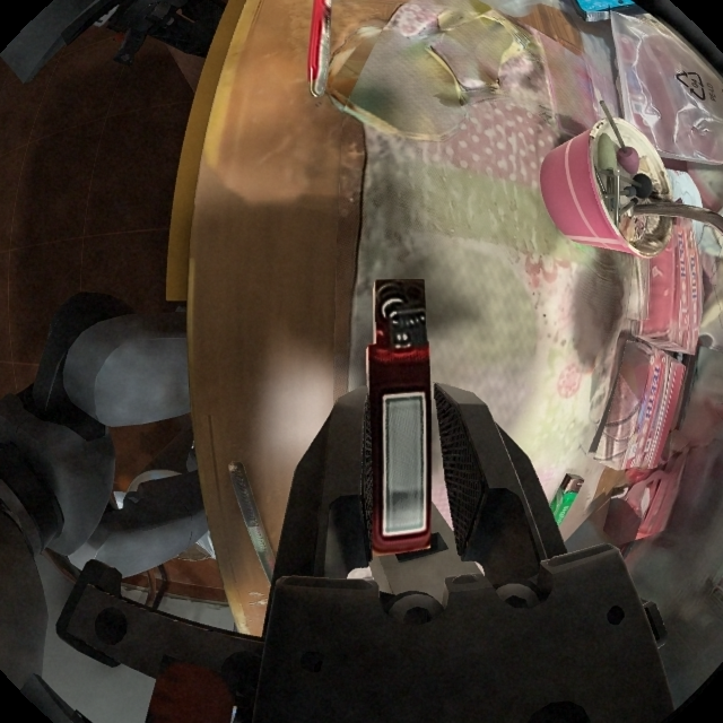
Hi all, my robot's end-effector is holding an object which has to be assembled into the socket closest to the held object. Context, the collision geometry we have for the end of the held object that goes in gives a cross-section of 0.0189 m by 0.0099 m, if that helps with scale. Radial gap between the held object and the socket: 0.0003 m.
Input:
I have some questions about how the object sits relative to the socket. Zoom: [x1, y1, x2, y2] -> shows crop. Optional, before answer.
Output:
[200, 340, 580, 720]
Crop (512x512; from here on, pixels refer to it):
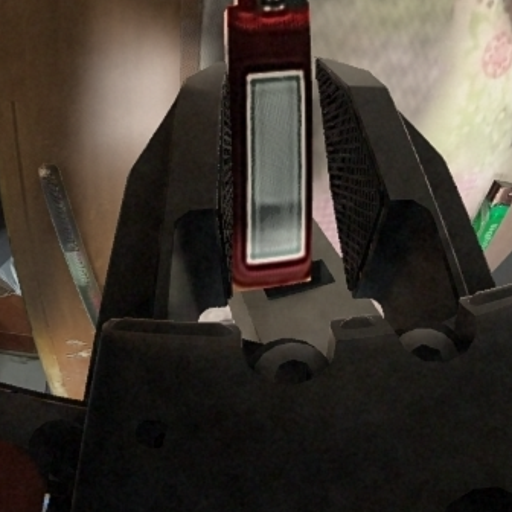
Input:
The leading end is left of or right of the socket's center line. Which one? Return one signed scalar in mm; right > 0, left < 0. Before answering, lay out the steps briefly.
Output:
Leading end at [268, 282], socket at [296, 279]
Gap along the axis ≈ 10.9 mm
Pushed straight in, it lands at [269, 309]
Its miss has a component of 27.0 px left
Scale that way ≈ 3.77 px/mm
Offset = 27.0 / 3.77 = 7.2 mm
=> -7.2
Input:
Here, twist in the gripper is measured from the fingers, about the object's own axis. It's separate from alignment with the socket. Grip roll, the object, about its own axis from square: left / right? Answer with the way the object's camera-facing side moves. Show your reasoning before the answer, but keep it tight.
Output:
Across its leading end, its midline runs from [230, 285] to [306, 277]
Square in the fingers, that would run from [229, 283] to [307, 279]
So it's rolled about 7° right
=> Right
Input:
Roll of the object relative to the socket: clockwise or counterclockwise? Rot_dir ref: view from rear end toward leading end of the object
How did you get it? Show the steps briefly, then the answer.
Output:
Across its leading end, its midline runs from [230, 285] to [306, 277]
Matched to the socket, that would run from [230, 287] to [305, 276]
So it's rolled about 7° clockwise
=> Clockwise
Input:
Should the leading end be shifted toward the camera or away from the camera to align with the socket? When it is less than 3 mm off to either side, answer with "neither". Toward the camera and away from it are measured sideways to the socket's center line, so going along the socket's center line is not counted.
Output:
Away
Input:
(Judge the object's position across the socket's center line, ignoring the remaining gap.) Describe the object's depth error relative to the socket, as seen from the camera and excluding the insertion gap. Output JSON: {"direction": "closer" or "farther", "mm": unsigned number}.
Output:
{"direction": "closer", "mm": 11.2}
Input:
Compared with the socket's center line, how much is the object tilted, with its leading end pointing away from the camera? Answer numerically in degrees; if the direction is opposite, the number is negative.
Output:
-20
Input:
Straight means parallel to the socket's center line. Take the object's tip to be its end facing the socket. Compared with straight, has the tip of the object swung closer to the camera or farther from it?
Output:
closer
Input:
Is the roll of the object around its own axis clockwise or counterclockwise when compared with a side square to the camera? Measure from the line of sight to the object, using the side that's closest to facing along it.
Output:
Counterclockwise
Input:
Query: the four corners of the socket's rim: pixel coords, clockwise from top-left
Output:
[257, 275], [322, 258], [336, 281], [268, 301]
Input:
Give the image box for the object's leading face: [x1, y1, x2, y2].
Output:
[228, 270, 311, 294]
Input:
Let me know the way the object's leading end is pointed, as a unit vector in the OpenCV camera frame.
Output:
[0.03, 0.99, -0.12]
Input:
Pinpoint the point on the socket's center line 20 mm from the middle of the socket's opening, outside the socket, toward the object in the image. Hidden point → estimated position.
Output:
[297, 225]
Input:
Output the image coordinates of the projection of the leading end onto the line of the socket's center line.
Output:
[297, 251]
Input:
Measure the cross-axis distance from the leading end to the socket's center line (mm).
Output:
13.3
